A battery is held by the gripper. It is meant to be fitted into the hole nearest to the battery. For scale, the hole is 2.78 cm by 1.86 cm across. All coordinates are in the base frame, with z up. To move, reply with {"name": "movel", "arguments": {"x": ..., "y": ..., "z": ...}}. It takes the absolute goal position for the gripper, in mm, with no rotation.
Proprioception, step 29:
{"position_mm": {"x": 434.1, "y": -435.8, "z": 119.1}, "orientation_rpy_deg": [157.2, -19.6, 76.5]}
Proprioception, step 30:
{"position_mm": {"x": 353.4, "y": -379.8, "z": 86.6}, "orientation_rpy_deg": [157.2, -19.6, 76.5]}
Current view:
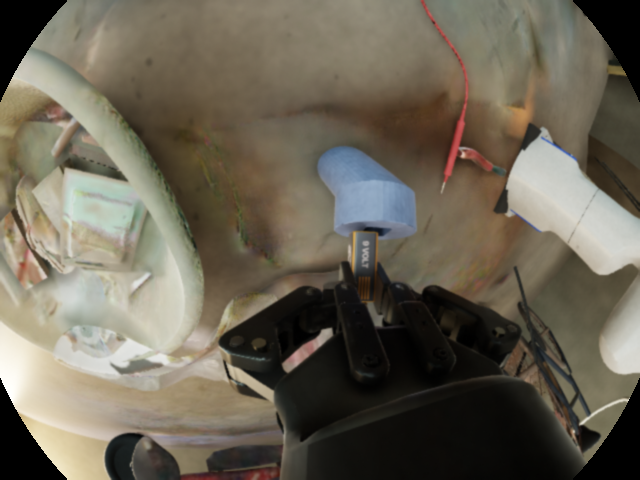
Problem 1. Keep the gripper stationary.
{"name": "movel", "arguments": {"x": 353.4, "y": -379.8, "z": 86.6}}
